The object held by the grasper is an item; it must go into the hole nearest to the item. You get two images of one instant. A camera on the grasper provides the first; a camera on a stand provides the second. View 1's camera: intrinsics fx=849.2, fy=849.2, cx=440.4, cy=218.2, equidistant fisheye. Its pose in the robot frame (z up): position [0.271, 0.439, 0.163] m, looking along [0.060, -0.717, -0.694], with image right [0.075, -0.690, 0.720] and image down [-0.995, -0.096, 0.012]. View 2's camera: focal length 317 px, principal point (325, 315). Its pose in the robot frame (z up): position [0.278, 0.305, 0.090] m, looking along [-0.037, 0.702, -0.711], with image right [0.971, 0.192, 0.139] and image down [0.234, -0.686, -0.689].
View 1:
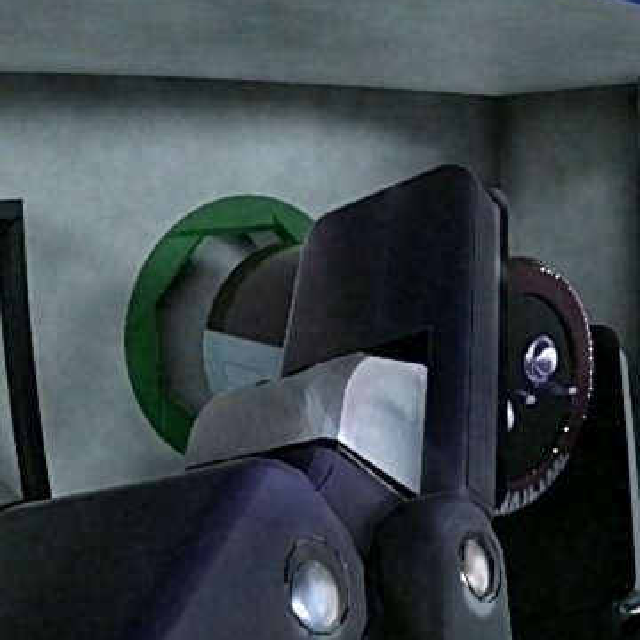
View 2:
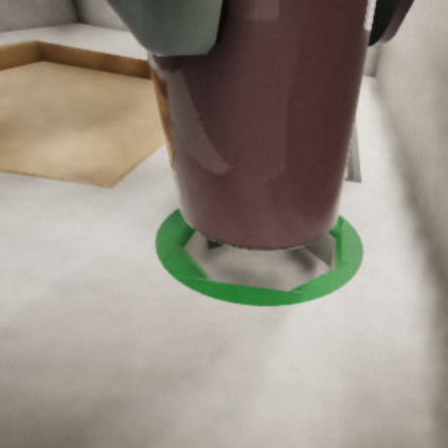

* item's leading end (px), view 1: (284, 340)
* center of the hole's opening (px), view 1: (250, 333)
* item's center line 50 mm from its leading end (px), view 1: (549, 394)
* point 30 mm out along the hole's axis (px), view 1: (376, 359)
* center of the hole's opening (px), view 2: (265, 235)
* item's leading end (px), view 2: (262, 210)
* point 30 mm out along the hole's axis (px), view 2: (267, 66)
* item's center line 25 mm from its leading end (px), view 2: (260, 51)
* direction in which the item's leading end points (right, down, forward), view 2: [-0.13, 0.69, 0.71]
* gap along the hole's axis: 6.9 mm
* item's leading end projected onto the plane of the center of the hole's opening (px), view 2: (262, 240)
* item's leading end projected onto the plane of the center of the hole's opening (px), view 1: (259, 334)
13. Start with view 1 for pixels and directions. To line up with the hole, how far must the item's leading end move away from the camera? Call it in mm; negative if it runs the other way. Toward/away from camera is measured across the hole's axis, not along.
-1.8
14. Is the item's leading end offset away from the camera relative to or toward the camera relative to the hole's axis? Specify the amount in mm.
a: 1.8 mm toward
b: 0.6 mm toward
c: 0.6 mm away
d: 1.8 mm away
d
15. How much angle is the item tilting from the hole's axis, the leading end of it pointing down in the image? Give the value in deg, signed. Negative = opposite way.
0
